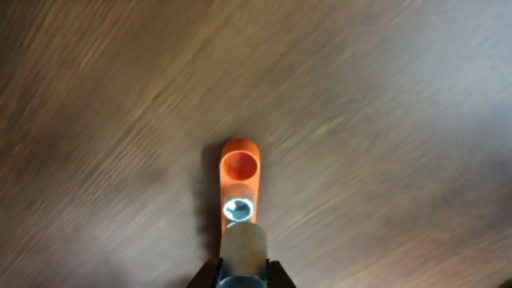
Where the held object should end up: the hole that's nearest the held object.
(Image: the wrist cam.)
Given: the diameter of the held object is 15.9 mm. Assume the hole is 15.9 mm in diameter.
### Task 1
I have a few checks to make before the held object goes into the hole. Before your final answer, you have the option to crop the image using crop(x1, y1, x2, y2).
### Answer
crop(160, 98, 350, 288)
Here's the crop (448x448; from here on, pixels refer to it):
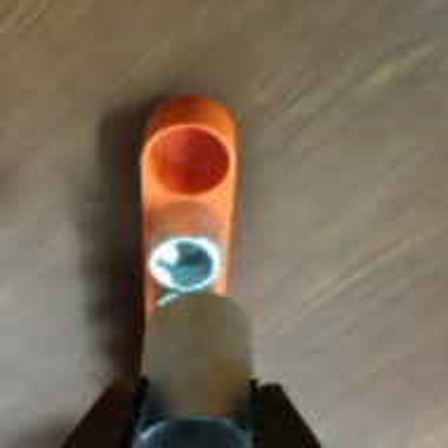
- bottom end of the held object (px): [198, 327]
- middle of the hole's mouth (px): [188, 162]
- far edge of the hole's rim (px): [186, 194]
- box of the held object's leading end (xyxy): [146, 288, 251, 363]
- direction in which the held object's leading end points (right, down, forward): [-0.01, -0.51, 0.86]
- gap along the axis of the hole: 39.8 mm
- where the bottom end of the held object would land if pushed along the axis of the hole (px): [203, 172]

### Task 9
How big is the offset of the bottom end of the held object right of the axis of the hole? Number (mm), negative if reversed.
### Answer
3.1

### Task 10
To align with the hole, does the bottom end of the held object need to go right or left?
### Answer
left

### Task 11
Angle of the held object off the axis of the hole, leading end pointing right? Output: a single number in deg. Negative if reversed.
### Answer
0

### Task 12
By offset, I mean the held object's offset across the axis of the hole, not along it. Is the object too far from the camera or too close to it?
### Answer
Too far from the camera, by 2.3 mm.
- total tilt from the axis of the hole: 1°
